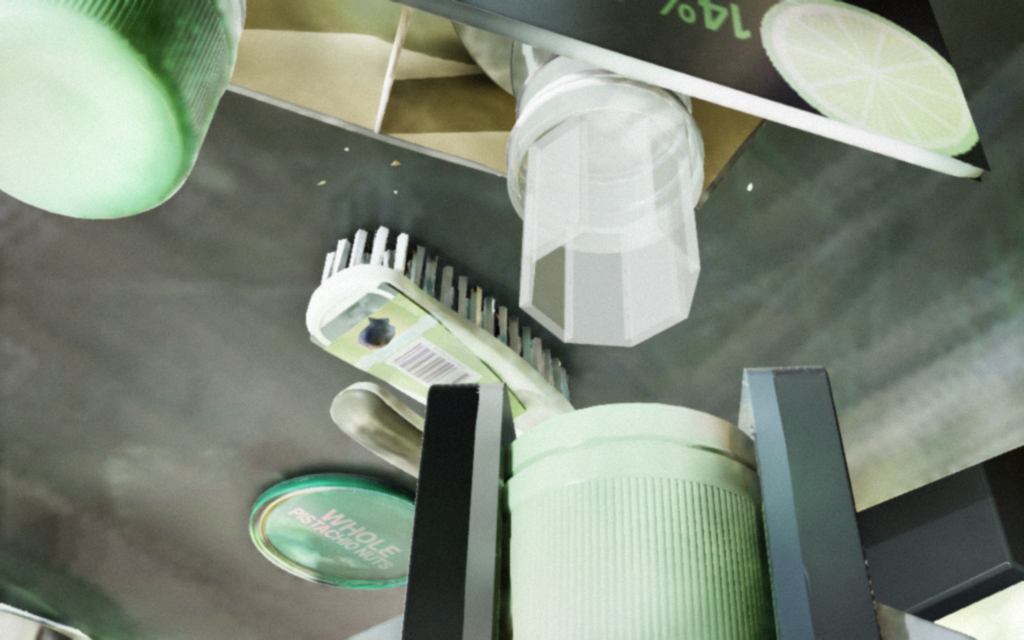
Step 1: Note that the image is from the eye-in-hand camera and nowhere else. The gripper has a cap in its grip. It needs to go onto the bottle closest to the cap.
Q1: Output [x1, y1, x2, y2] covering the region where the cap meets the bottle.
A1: [360, 70, 930, 640]
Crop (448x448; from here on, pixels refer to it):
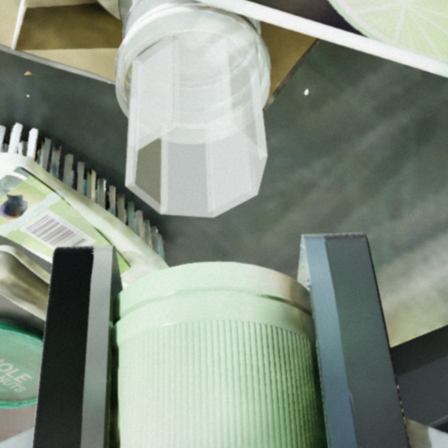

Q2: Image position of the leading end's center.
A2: [212, 315]

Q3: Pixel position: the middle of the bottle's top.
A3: [194, 171]

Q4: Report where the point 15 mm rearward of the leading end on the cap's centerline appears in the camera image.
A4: [217, 434]

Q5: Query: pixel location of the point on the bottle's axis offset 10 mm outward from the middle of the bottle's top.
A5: [196, 225]

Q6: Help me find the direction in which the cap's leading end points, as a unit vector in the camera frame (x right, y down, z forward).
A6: [0.02, -0.80, 0.60]

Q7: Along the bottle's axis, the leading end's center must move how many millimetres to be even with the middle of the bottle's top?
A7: 24 mm

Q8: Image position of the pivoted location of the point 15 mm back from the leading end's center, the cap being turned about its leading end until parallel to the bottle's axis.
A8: [216, 428]

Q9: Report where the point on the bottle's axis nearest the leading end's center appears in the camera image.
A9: [198, 314]

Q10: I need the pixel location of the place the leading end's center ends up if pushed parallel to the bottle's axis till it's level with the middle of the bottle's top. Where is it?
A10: [206, 171]

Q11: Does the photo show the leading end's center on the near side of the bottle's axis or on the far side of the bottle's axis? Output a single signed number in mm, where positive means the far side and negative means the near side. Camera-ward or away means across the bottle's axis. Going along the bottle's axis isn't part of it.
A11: 0

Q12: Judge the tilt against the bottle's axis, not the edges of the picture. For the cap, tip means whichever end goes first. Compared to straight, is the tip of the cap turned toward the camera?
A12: Yes

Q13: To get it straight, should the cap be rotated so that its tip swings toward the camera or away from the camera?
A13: Away from the camera
